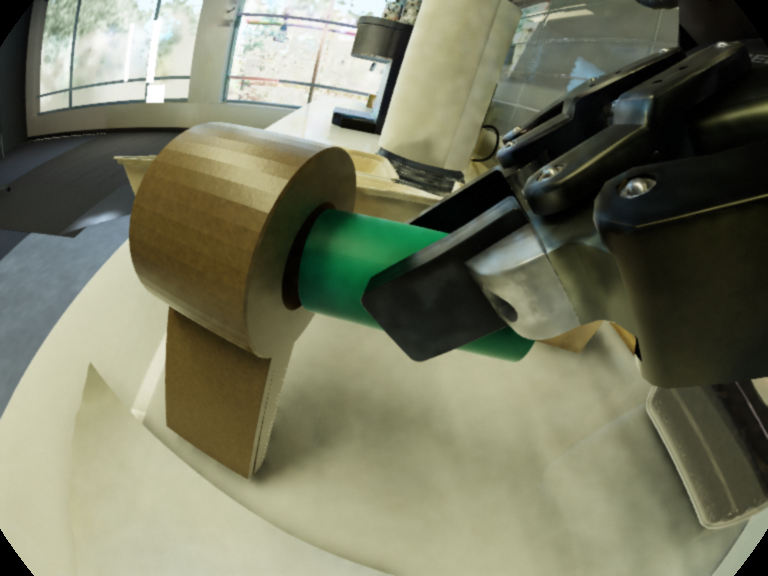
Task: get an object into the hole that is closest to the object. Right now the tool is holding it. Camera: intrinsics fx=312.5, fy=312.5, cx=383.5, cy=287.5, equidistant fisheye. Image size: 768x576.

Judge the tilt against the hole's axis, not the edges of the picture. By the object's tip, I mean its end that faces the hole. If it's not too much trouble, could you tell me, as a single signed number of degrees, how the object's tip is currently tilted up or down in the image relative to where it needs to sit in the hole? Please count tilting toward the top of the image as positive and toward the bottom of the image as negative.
-7°
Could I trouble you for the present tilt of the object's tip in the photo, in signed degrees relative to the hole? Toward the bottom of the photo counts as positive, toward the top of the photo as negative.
+7°
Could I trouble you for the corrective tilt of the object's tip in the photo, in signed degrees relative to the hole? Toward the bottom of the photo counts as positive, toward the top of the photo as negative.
-7°
